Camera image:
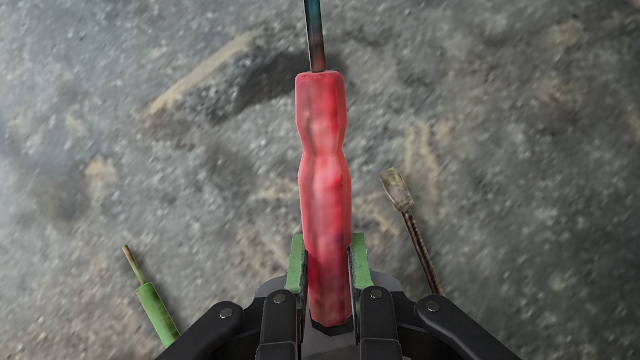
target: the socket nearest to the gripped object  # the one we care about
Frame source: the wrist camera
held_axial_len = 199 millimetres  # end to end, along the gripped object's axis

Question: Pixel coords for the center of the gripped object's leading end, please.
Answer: (331, 311)
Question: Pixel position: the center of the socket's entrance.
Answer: (335, 312)
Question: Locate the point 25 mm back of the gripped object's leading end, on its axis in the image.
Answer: (328, 275)
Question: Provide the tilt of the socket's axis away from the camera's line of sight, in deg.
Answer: 42
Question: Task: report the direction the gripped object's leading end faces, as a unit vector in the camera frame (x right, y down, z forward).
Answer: [0.06, 0.91, 0.41]
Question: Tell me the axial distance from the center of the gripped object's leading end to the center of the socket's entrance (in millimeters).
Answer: 2
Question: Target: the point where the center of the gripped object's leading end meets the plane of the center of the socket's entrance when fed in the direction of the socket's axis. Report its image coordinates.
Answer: (331, 314)
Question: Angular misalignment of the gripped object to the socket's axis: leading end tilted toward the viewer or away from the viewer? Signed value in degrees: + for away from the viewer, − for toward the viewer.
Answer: -1
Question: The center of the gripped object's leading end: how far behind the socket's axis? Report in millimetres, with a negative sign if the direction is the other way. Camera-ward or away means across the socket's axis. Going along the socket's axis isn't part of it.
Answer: -1
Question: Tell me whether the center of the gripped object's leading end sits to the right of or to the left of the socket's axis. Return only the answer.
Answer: left
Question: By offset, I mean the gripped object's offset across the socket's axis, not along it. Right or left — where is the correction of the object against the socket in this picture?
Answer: Right
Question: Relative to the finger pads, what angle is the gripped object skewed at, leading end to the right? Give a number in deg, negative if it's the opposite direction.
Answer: 0
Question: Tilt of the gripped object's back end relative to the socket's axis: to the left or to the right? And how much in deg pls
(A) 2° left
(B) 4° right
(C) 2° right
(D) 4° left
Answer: B
